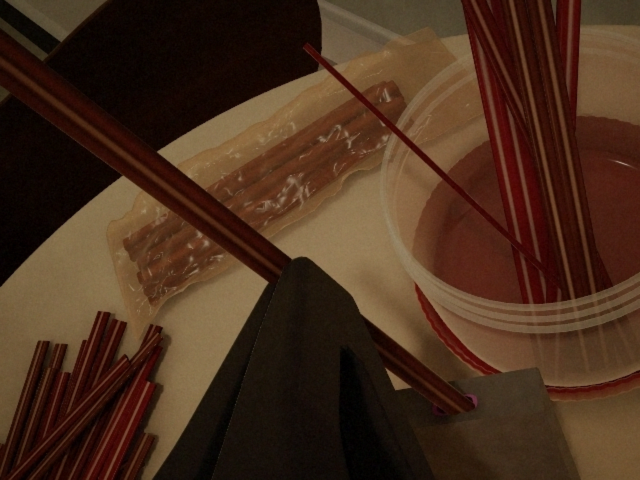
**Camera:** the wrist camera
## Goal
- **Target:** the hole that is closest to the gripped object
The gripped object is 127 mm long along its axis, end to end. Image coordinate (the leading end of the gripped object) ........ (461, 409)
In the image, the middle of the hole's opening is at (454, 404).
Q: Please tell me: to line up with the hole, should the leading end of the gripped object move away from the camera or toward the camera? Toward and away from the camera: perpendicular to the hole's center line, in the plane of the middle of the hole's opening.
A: Away

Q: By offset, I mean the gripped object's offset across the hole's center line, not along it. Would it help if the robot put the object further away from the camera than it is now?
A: Yes

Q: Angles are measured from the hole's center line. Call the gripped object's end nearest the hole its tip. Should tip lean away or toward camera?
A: toward
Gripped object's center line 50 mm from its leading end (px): (320, 301)
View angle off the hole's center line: 37°
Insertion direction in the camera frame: [0.40, 0.69, 0.60]
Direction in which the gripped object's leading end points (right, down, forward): [0.58, 0.49, 0.65]
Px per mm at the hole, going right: 4.8
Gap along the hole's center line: 1 mm
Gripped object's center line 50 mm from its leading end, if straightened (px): (374, 240)
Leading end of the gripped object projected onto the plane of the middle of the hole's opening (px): (463, 412)
